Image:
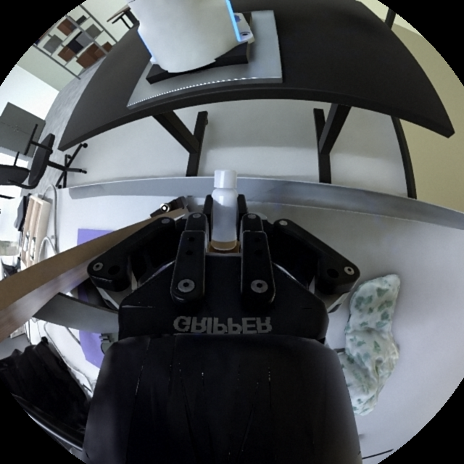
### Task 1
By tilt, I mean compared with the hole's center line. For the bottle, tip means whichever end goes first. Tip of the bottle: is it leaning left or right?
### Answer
Left.

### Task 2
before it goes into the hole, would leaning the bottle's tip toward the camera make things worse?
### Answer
yes

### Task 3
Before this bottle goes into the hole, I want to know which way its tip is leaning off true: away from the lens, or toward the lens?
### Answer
Toward the lens

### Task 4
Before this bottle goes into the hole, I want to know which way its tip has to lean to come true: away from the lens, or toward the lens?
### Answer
Away from the lens
